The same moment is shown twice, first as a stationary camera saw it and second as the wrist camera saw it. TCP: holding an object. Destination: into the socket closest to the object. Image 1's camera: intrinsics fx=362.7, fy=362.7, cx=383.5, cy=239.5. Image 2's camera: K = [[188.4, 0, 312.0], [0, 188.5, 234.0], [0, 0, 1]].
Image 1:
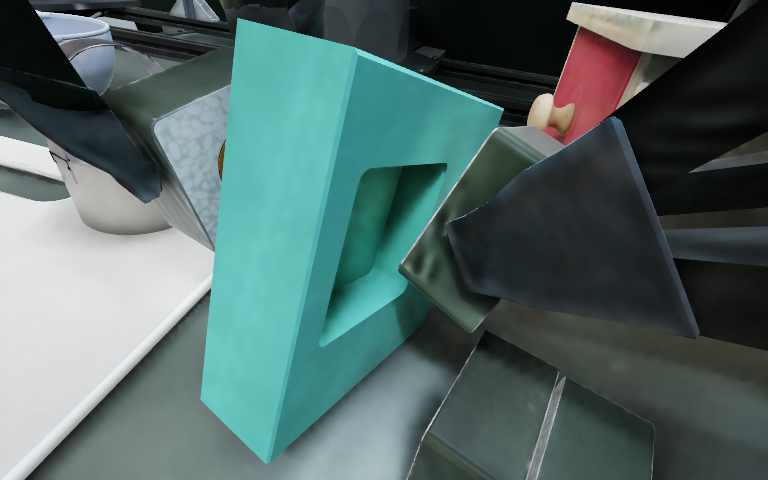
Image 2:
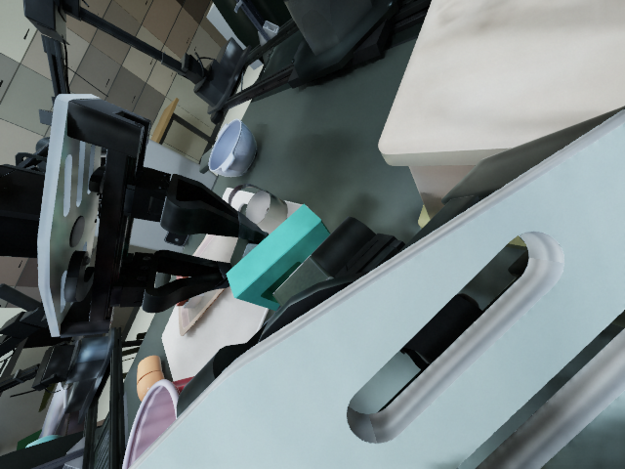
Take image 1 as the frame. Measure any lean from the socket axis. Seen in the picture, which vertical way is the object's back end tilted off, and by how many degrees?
Down, 12°

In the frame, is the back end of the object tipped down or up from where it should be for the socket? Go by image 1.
down

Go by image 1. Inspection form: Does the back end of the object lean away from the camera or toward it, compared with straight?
The back end leans 7° away from the camera.

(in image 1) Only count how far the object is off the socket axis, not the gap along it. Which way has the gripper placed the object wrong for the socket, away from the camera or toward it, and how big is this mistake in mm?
Away from the camera, 7.7 mm.

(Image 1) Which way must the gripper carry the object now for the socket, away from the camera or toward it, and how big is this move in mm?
Toward the camera, 7.7 mm.

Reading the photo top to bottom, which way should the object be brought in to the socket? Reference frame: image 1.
Toward the bottom

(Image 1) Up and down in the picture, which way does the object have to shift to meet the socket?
Down
